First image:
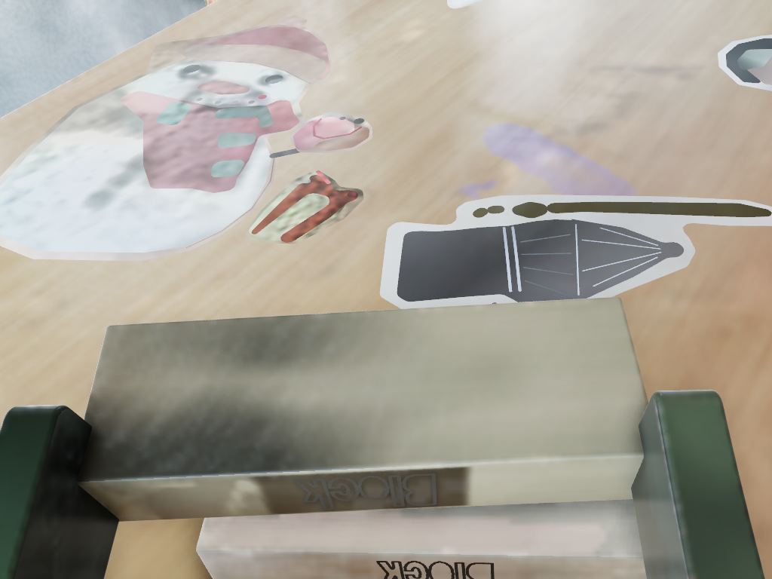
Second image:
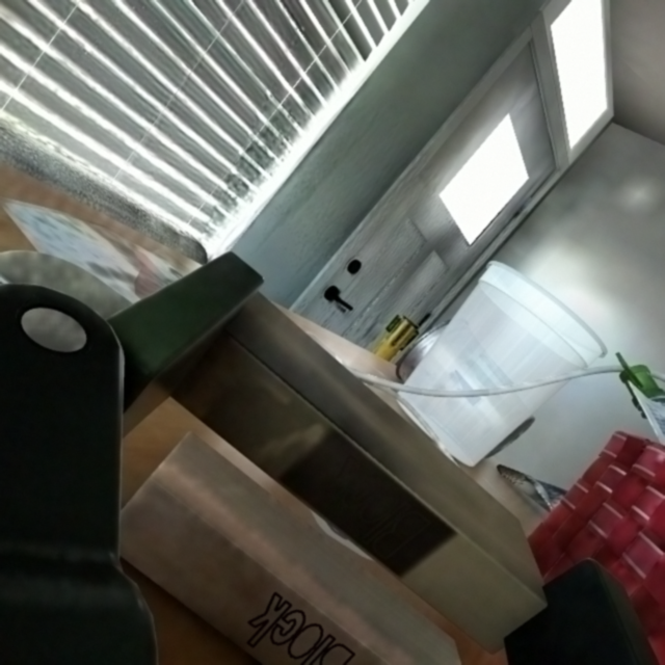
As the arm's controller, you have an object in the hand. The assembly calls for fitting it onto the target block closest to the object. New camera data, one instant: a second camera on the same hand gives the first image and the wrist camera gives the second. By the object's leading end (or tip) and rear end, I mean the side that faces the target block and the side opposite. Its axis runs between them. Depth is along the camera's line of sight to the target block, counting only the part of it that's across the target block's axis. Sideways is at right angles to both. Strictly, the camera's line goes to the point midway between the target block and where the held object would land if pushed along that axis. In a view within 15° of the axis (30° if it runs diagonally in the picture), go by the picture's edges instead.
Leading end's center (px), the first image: (369, 432)
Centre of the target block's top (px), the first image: (432, 483)
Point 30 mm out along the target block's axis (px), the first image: (417, 363)
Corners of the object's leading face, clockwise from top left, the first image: (139, 374), (605, 349), (639, 500), (108, 523)
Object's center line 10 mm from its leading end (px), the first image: (362, 400)
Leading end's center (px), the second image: (341, 488)
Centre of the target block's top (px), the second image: (324, 570)
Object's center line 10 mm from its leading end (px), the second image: (378, 455)
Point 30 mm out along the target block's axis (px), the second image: (427, 457)
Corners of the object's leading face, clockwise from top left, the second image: (206, 337), (468, 558), (492, 657), (158, 389)
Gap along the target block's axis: 15.1 mm
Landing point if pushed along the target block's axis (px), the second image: (290, 545)
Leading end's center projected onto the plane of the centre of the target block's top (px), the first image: (380, 486)
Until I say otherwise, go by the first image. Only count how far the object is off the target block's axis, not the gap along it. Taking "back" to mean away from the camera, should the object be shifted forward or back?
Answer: forward
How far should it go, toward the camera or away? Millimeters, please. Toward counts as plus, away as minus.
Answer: +1.1 mm
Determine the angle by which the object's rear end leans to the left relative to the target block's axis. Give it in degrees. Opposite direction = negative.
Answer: -1
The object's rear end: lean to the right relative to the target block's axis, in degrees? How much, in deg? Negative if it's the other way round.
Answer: 1
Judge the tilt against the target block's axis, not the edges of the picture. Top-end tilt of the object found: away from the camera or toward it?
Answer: The top end is tilted 10° toward the camera.
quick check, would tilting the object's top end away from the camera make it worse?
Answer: no
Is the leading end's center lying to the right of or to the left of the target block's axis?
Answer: Left
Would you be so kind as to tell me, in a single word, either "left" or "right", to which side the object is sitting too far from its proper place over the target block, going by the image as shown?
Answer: left
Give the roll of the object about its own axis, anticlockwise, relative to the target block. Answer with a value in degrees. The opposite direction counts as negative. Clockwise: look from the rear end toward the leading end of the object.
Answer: 5
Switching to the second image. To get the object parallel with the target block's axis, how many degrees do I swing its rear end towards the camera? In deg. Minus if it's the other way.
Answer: -8
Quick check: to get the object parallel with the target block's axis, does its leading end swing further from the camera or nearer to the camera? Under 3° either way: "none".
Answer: Nearer
